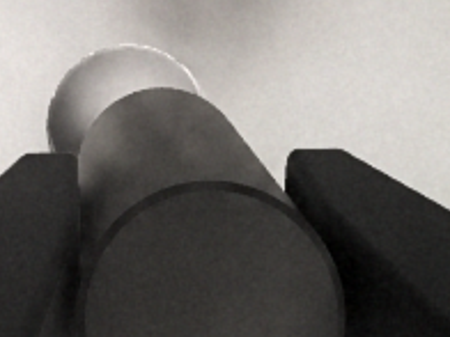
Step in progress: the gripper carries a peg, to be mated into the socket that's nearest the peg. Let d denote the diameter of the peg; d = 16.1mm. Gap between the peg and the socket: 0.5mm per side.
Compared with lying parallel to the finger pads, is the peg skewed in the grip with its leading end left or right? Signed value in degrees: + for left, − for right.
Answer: -1
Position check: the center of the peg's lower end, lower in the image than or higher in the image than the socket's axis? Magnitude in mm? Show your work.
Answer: Leading end at (161, 172), socket at (128, 126)
Gap along the axis ≈ 16.9 mm
Pushed straight in, it lands at (150, 145)
Its miss has a component of 19.1 px down in the image
Scale that way ≈ 9.46 px/mm
Offset = 19.1 / 9.46 = 2.0 mm
=> 2.0 mm lower
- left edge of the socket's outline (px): (47, 126)
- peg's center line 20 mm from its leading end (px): (176, 216)
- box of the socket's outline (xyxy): [49, 46, 208, 207]
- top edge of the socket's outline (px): (128, 44)
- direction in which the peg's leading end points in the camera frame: [-0.01, 0.06, 1.00]
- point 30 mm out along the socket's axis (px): (146, 174)
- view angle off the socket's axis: 8 degrees
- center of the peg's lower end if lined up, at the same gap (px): (137, 150)
